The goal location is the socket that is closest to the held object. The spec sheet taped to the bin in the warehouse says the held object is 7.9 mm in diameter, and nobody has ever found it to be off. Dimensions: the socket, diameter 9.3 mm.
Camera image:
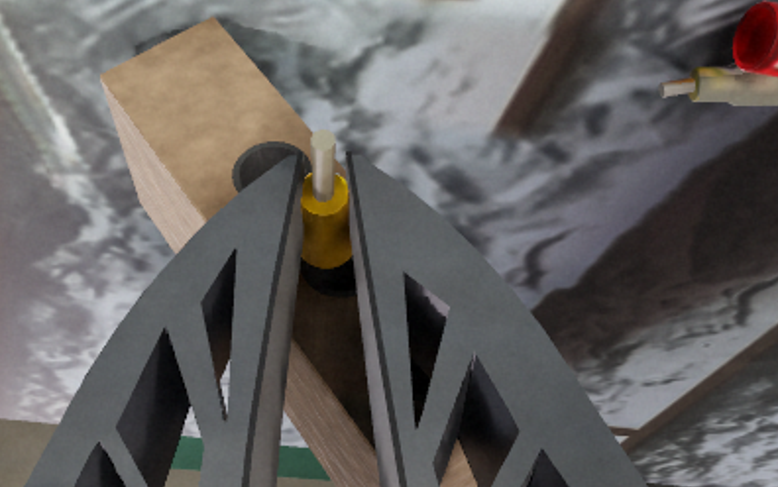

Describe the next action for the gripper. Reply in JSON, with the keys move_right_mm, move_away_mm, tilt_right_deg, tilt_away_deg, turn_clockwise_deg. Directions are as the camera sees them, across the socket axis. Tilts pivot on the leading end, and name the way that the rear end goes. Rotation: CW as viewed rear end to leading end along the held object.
{"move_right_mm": 1.9, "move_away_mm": -1.6, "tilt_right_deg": 0, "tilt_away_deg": 9, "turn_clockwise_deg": 0}
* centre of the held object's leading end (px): (326, 241)
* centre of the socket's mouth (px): (341, 260)
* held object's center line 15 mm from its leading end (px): (323, 190)
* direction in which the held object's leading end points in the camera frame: [0.12, 0.39, 0.91]
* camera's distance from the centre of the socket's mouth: 13.9 cm
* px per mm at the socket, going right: 7.7
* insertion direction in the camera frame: [0.12, 0.53, 0.84]
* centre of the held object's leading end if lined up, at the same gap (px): (341, 250)
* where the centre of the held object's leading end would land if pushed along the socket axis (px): (327, 250)
